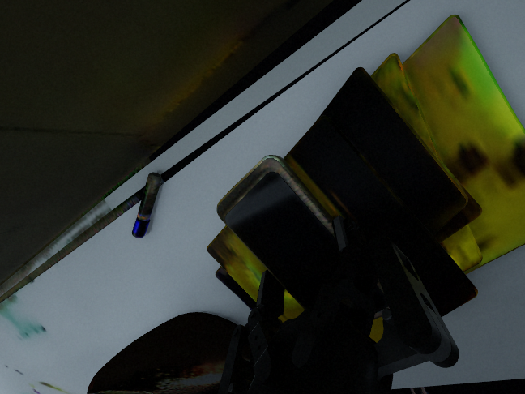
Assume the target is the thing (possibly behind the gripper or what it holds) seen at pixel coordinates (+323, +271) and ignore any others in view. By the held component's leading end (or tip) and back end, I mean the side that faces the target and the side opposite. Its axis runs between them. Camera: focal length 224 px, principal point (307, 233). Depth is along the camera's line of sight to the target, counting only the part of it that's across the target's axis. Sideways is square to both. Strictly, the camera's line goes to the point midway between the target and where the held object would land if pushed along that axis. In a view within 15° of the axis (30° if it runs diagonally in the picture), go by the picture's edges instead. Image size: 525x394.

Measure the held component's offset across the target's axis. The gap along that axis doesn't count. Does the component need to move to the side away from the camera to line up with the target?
Yes

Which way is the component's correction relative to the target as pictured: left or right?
Right

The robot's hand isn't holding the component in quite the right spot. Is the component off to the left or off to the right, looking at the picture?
It's off to the left.

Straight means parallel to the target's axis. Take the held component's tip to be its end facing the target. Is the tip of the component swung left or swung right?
It's swung left.

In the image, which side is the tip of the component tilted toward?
Left

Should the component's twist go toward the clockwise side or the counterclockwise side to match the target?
counterclockwise

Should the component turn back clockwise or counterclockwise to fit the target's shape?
counterclockwise

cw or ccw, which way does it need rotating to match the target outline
ccw
